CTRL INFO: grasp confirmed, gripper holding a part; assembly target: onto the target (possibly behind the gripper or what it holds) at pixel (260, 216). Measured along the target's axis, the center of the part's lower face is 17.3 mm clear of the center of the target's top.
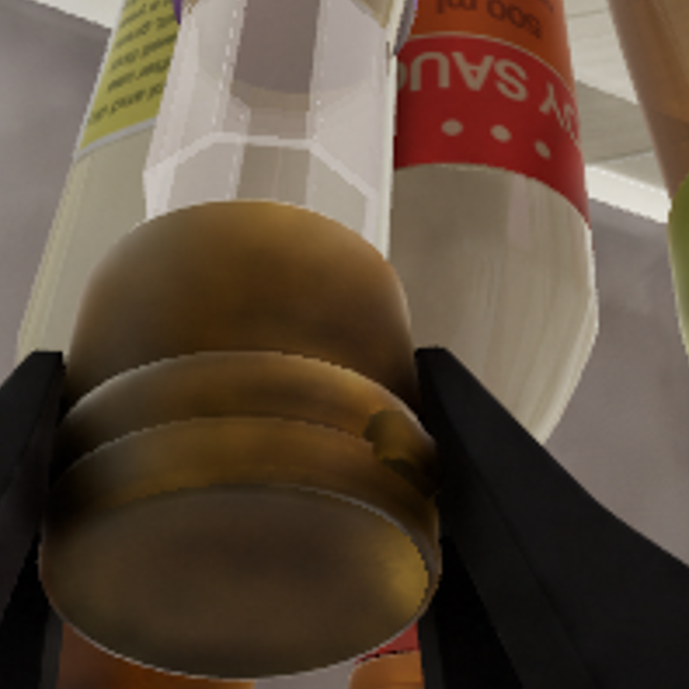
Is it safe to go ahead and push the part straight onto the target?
Not yet. Tilt the part's back end 6° to the left and 11° further from the camera, pivoting on its leading end. Shift the part 3 mm further from the camera. Then slide it straight on.

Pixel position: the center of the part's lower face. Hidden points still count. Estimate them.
(241, 323)

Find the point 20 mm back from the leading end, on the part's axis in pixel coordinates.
(240, 474)

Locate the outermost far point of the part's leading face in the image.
(227, 429)

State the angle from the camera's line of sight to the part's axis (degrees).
44

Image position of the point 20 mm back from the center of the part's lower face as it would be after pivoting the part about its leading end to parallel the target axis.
(213, 494)

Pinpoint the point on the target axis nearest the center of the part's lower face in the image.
(240, 340)

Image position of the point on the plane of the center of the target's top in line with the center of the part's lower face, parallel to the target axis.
(261, 198)
